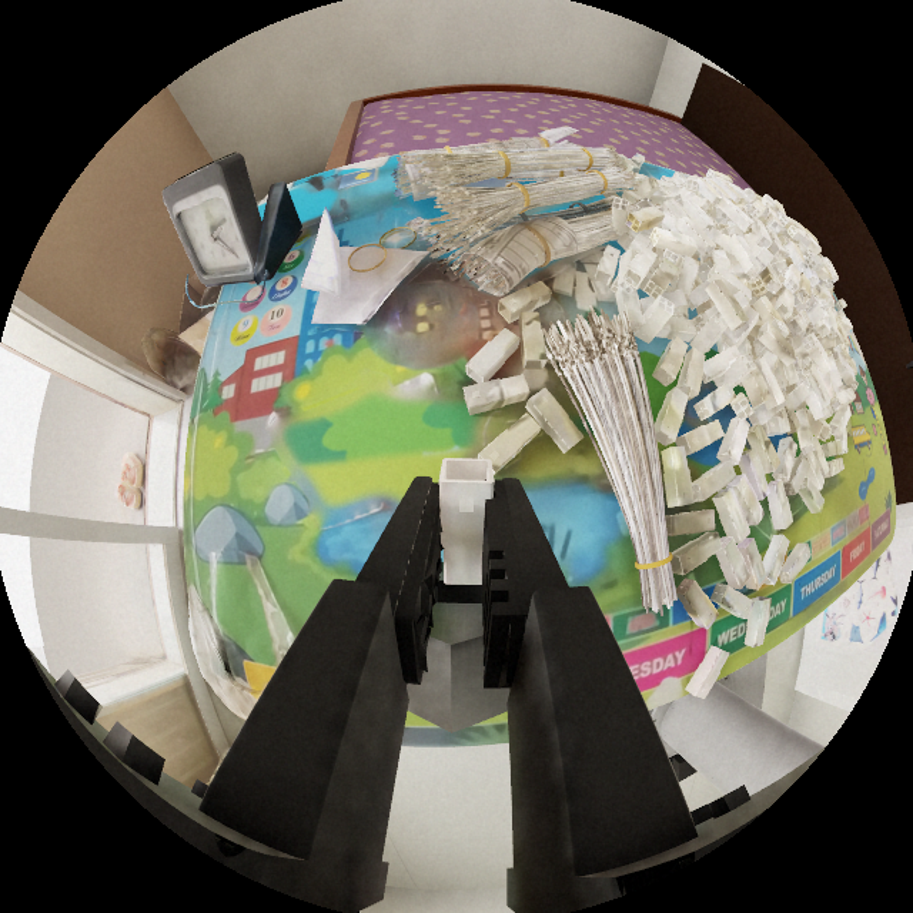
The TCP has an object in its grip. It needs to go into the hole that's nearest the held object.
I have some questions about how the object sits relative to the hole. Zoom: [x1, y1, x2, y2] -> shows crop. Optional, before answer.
[380, 450, 580, 650]
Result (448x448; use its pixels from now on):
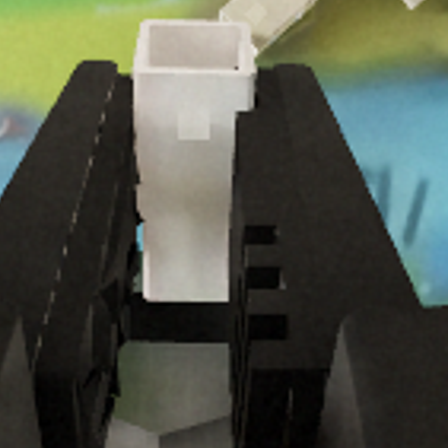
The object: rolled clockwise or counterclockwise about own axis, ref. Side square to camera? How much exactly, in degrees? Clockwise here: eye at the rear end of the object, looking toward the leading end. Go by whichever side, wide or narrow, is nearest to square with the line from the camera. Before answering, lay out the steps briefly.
Across its leading end, its midline runs from [146, 269] to [232, 270]
Square to the camera, that would run from [146, 269] to [232, 271]
So it's rolled about 0°
Final answer: 0°
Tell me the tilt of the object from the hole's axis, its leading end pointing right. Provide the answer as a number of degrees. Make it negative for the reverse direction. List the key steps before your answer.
Leading end at [189, 270]
20 mm back along its center line: [193, 106]
If it were straight, that would be at [190, 78]
The difference has a component of 1.9 px right
At about 10.88 px/mm, that's 1.9 / 10.88 = 0.2 mm
Its rear end leans asin(0.2 / 20) = 1° that way, so its leading end points left
Final answer: -1
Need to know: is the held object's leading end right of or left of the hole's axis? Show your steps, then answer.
Leading end at [189, 270], hole at [174, 315]
Gap along the axis ≈ 5.4 mm
Pushed straight in, it lands at [189, 316]
Its miss has a component of 14.7 px right
Scale that way ≈ 9.54 px/mm
Offset = 14.7 / 9.54 = 1.5 mm
Final answer: right
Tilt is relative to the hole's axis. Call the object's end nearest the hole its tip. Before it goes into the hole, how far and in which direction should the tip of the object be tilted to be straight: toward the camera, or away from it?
22° toward the camera
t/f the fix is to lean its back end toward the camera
false
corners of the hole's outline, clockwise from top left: [124, 290], [230, 293], [233, 343], [109, 340]
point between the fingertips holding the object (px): [193, 140]
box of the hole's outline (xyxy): [109, 290, 233, 343]
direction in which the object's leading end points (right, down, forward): [0.00, 0.91, 0.42]
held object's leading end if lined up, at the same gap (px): [174, 269]
